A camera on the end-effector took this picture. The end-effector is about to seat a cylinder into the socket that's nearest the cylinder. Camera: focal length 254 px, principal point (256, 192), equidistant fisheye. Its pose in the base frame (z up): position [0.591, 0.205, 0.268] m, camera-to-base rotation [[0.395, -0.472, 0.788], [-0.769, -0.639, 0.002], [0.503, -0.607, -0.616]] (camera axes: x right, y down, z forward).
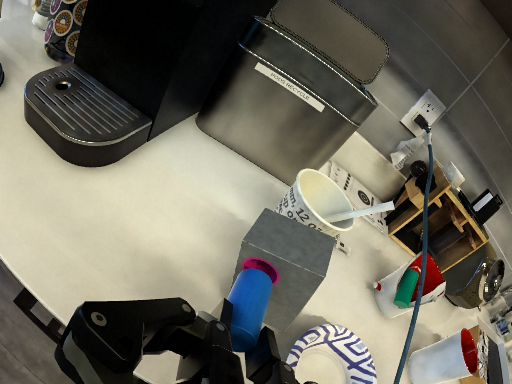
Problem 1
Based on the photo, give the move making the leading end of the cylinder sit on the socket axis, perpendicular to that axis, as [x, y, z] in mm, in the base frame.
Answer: [0.0, 0.2, 0.3]
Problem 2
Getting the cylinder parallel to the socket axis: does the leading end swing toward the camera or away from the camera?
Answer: Toward
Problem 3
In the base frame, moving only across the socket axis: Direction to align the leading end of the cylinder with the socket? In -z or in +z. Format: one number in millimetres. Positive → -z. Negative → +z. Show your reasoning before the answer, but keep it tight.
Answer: Move right ≈ -0.1 mm, along [0.00, -0.96, 0.26]
Move away from the camera ≈ -0.4 mm, along [0.00, -0.26, -0.96]
z: -0.1 × 0.26 + -0.4 × -0.96 = 0.4 mm
Answer: -0.4
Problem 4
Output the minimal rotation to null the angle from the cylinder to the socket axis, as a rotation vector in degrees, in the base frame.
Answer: [0, -15, -2]
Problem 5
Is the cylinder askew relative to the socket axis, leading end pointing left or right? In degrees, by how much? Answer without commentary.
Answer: Left, 6°
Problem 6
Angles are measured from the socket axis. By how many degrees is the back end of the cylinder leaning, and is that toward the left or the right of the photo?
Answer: 6°, toward the right.
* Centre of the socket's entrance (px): (260, 272)
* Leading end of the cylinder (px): (254, 282)
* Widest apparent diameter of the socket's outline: 36 px
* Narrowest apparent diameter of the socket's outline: 21 px
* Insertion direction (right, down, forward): [0.39, -0.47, 0.79]
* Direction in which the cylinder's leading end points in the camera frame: [0.21, -0.32, 0.92]
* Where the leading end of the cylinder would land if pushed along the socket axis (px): (260, 272)
